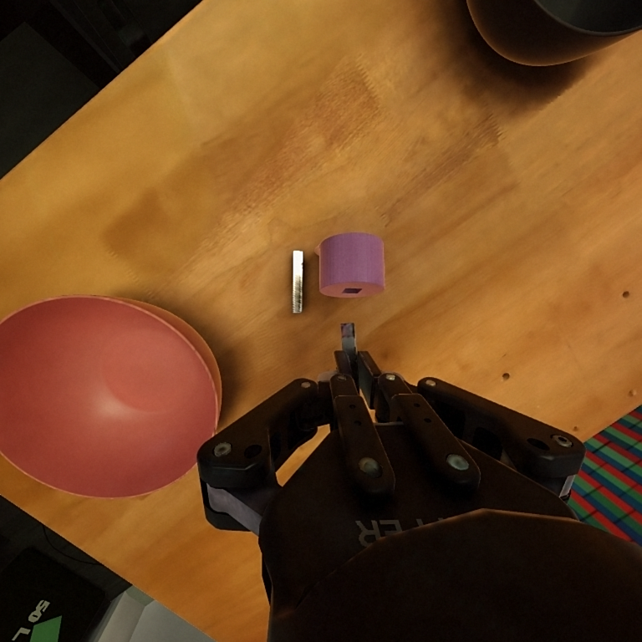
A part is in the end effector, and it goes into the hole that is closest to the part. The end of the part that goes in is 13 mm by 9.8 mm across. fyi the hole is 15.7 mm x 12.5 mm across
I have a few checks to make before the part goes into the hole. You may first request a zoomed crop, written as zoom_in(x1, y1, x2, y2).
zoom_in(310, 270, 430, 390)
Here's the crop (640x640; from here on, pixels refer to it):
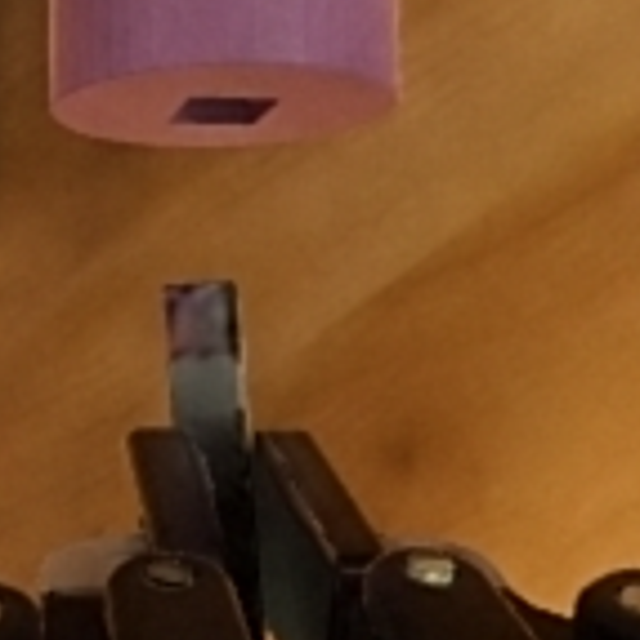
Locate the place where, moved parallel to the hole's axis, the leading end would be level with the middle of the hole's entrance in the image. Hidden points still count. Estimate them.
(200,117)
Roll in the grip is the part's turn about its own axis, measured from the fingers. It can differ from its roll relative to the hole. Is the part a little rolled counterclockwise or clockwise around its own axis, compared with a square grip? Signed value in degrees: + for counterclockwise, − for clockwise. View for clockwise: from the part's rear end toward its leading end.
14
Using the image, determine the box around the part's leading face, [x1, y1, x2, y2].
[162, 279, 241, 307]
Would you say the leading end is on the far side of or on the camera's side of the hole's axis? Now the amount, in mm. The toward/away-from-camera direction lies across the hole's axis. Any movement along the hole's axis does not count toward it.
Hard to tell from this view: probably between 2.0 mm to the camera's side and 10.0 mm to the far side. A closer look or another angle would help.
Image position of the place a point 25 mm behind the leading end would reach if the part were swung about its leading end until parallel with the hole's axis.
(206,479)
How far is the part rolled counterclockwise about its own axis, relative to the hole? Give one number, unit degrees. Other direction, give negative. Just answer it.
17
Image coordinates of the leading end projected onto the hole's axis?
(226,291)
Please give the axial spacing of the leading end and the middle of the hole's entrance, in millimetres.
24.5 mm
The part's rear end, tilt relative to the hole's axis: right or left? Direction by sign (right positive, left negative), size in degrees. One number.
2
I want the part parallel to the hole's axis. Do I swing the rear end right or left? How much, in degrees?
left, 2°
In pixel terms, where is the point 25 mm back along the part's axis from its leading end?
(212,478)
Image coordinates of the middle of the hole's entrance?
(222,111)
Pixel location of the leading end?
(203,293)
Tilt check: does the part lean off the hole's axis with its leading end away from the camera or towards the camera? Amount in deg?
away, 9°
